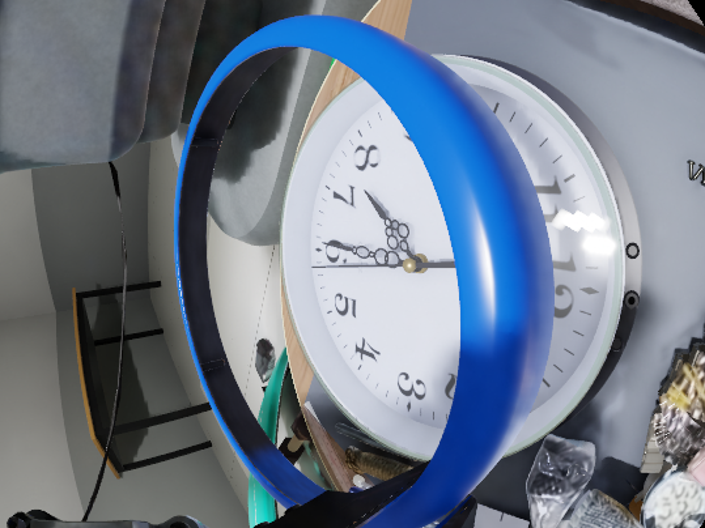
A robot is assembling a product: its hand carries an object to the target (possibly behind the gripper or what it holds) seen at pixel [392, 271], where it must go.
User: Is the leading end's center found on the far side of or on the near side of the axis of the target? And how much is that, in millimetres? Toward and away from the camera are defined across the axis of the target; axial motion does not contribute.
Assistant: 31.6 mm to the far side

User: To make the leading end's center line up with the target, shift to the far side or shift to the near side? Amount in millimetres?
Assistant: 31.6 mm to the near side
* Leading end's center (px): (288, 287)
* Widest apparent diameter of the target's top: 414 px
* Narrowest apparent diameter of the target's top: 341 px
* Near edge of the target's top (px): (619, 225)
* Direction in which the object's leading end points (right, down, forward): [0.82, -0.13, 0.56]
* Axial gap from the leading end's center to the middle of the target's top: 44.0 mm
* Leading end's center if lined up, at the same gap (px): (327, 283)
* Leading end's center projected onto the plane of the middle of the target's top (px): (350, 276)
